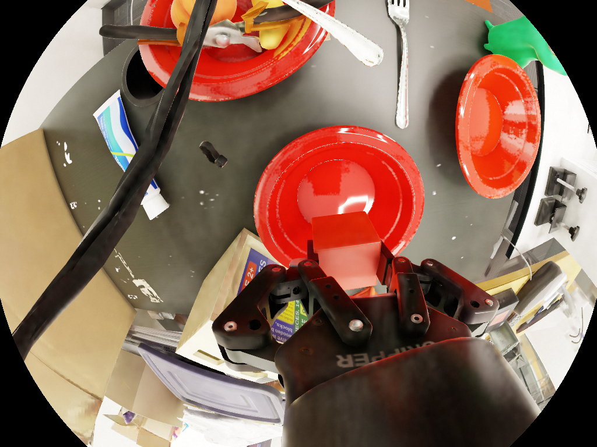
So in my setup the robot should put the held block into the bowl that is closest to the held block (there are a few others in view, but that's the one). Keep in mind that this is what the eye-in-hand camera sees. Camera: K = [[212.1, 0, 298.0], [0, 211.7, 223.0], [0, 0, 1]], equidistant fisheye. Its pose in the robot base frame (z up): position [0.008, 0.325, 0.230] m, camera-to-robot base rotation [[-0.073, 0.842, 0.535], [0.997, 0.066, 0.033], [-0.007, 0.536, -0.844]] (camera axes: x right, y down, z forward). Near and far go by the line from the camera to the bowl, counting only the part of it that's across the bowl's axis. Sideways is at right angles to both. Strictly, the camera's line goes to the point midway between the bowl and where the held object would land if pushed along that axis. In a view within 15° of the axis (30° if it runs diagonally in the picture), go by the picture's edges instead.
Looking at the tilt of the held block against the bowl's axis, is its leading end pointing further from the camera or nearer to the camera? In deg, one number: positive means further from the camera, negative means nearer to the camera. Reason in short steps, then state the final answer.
Leading end at x=340, y=235
30 mm back along its center line: x=345, y=256
If it were straight, that would be at x=345, y=257
The difference has a component of 0.9 px nearer to the camera
At about 0.92 px/mm, that's 0.9 / 0.92 = 1.0 mm
Its back end leans asin(1.0 / 30) = 2° that way, so its leading end points further from the camera
So: 2

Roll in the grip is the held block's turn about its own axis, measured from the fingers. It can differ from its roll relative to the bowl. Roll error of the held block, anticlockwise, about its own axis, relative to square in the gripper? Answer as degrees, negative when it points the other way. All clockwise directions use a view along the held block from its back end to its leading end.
8

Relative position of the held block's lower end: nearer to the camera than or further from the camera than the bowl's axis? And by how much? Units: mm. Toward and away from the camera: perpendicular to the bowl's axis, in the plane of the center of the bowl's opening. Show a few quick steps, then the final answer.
Leading end at x=340, y=235, bowl at x=344, y=219
Gap along the axis ≈ 20.3 mm
Pushed straight in, it lands at x=336, y=223
Its miss has a component of 1.2 px further from the camera
Scale that way ≈ 0.86 px/mm
Offset = 1.2 / 0.86 = 1.4 mm
So: further, 1.4 mm

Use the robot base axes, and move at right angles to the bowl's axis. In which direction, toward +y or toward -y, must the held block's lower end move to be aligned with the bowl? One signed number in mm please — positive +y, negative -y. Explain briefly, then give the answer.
Move to the right ≈ 8.1 mm, along [-0.41, 0.91, 0.00]
Move further from the camera ≈ -1.4 mm, along [0.91, 0.41, 0.00]
y: 8.1 × 0.91 + -1.4 × 0.41 = 6.8 mm
So: 6.8

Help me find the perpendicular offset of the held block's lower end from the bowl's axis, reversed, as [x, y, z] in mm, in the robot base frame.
[-4.7, 6.8, 0.0]

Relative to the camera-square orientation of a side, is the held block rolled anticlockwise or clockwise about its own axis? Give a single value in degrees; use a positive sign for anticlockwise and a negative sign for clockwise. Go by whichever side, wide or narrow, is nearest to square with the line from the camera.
-9

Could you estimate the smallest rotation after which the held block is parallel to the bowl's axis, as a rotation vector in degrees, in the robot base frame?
[-1, 2, 0]

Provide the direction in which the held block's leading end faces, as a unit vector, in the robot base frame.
[0.03, 0.01, -1.00]

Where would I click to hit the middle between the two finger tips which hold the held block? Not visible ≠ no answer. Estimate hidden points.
x=343, y=248

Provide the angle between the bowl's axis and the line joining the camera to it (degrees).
33 deg

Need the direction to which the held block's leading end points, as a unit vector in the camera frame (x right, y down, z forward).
[0.01, -0.51, 0.86]

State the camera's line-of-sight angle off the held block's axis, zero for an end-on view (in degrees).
35 deg

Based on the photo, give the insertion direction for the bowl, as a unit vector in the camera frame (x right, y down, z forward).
[0.01, -0.54, 0.84]

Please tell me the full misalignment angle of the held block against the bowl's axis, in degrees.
2 deg
